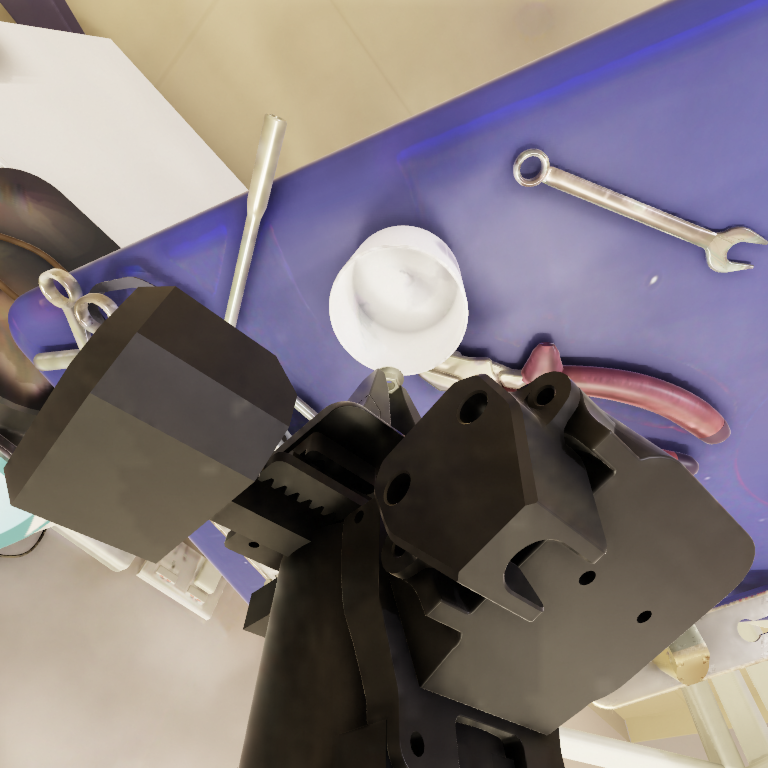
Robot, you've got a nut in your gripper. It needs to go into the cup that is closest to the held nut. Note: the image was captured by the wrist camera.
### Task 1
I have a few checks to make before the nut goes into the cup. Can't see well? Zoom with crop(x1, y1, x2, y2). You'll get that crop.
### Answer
crop(270, 140, 630, 500)
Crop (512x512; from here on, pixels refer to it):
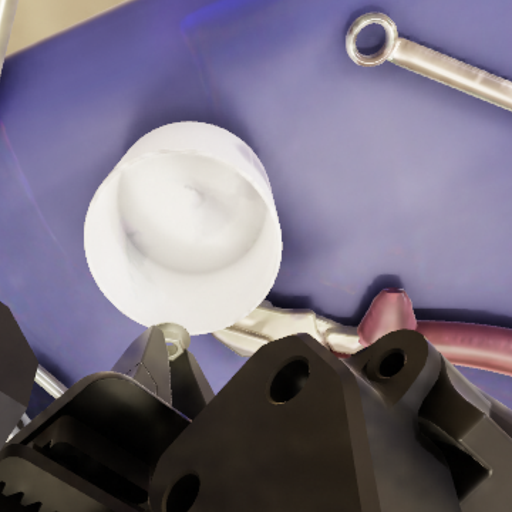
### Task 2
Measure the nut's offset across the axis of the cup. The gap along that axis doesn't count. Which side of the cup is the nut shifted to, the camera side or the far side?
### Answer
The far side, 19 mm.
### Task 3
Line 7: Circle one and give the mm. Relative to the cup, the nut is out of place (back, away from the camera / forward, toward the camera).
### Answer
Back, away from the camera, 19 mm
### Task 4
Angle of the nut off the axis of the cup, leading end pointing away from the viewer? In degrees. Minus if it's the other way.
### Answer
-4
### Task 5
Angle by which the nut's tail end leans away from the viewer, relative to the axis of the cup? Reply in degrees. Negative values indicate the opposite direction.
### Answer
4
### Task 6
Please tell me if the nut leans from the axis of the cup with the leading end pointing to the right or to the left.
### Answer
left
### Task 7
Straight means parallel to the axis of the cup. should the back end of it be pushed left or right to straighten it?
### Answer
left
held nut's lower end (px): (168, 339)
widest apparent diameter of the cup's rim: 191 px
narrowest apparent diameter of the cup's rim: 176 px
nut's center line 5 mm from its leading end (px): (168, 348)
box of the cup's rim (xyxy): [88, 153, 277, 332]
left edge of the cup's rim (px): (87, 228)
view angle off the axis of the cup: 25°
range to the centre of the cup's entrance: 21.6 cm
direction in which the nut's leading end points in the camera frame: [0.01, -0.62, 0.78]
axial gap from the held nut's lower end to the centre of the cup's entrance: 26 mm
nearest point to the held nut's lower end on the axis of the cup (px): (172, 285)
